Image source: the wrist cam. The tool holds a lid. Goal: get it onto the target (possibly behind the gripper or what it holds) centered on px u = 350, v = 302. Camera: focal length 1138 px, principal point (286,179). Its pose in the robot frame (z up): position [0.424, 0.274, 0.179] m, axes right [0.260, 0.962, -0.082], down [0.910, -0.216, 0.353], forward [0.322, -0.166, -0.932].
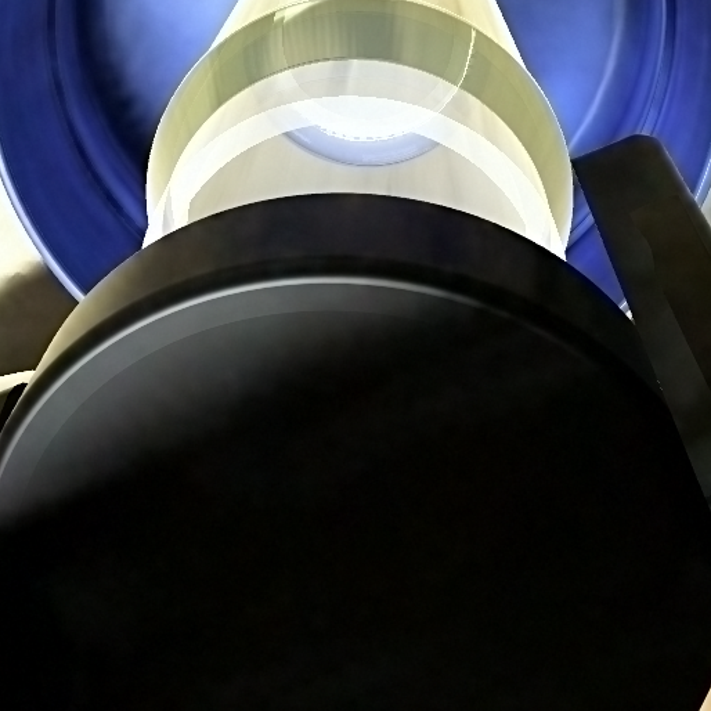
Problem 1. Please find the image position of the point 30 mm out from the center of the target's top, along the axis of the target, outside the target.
(337,499)
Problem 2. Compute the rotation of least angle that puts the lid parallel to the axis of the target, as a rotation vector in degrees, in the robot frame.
[-1, 0, 0]
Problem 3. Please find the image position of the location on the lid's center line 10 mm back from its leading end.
(341,595)
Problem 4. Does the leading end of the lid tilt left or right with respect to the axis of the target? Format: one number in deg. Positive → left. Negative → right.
-1
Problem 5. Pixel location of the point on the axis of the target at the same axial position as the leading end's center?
(340,455)
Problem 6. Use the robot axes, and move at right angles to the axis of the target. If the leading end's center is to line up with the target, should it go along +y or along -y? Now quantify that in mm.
+y, 0.4 mm
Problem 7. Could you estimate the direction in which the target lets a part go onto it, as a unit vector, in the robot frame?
[0.00, 0.00, -1.00]
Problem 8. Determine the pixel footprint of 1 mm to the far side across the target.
9.6
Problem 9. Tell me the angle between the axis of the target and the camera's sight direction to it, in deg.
27 degrees
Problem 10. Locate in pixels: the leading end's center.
(347,502)
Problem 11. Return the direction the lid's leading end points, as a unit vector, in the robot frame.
[0.00, 0.01, -1.00]
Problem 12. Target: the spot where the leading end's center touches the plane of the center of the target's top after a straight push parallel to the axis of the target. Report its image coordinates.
(356,340)
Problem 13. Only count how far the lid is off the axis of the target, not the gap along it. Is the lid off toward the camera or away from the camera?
away from the camera
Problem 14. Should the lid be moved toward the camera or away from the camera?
toward the camera
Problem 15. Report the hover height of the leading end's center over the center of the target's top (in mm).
24.8 mm
